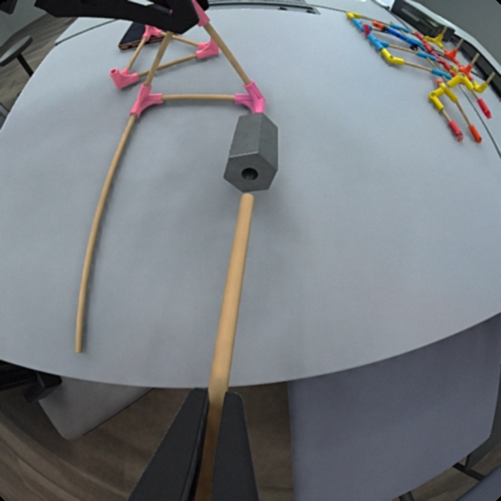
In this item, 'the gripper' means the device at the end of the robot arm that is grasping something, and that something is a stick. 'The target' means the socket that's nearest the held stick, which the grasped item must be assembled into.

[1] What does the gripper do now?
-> Shift the stick 0.0031 m further from the camera. Then push it straight in.

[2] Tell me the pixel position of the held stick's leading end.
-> (247, 197)

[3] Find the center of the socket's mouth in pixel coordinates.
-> (249, 174)

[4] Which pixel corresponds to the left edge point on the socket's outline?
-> (241, 173)

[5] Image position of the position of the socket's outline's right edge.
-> (258, 175)

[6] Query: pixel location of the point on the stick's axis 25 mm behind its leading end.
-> (237, 259)

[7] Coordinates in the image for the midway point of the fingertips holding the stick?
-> (216, 396)

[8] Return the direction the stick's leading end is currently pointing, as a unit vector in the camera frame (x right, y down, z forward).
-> [0.11, -0.84, 0.52]

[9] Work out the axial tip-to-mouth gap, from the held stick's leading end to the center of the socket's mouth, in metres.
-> 0.0165

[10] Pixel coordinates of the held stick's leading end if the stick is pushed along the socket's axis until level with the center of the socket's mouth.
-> (251, 168)

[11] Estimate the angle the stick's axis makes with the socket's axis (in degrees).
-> 1.9
